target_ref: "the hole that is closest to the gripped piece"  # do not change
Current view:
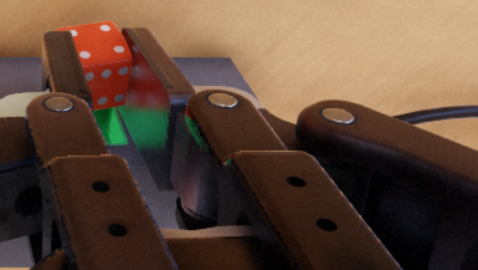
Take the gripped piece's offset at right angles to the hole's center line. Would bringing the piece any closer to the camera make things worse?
No
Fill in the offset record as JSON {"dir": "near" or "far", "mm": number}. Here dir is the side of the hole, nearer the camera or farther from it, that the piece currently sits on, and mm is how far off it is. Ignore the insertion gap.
{"dir": "far", "mm": 3.3}
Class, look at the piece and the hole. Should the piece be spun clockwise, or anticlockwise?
clockwise
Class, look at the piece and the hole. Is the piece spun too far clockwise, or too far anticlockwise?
anticlockwise
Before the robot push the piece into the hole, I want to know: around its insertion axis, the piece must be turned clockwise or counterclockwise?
Clockwise
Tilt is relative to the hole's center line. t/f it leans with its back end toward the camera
true
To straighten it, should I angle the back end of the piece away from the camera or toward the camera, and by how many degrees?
Away from the camera, 8 degrees
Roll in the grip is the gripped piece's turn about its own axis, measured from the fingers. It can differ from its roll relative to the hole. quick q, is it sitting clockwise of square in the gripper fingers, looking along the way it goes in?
no
